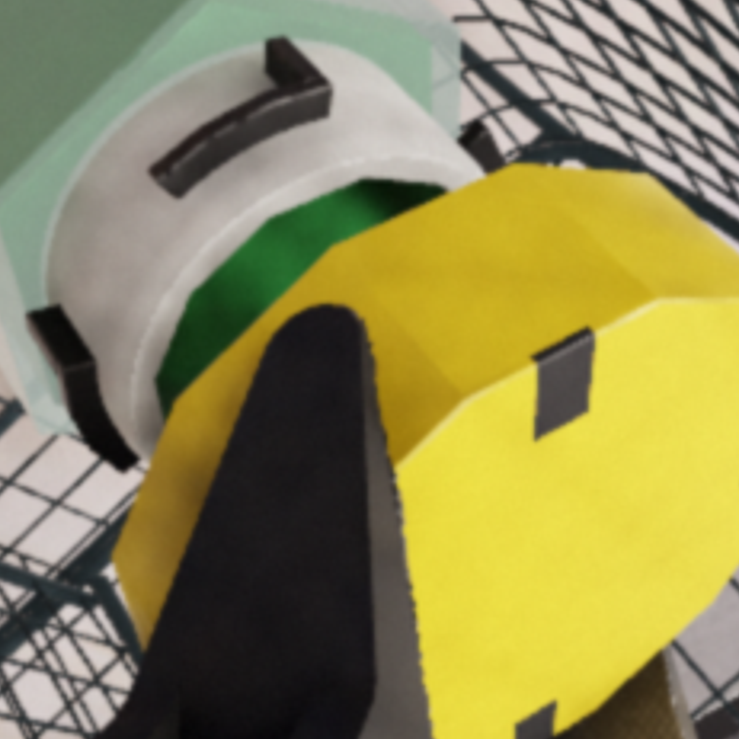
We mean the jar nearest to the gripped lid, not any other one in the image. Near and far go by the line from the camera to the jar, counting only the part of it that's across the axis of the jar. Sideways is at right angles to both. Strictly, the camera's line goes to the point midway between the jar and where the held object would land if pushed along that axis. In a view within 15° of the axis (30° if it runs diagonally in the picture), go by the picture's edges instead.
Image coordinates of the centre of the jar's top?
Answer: [332, 338]

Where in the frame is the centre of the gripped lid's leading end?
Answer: [430, 448]

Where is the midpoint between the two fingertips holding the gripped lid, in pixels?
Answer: [490, 419]

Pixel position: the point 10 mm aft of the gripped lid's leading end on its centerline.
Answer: [493, 523]

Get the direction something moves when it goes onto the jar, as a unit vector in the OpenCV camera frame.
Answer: [-0.54, -0.64, 0.54]

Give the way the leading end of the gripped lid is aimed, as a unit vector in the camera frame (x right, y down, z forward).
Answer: [-0.55, -0.64, 0.54]

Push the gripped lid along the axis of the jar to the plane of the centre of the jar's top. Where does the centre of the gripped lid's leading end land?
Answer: [318, 311]

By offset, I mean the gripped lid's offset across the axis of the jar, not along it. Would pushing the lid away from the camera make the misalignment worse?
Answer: No

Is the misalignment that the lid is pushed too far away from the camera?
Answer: No
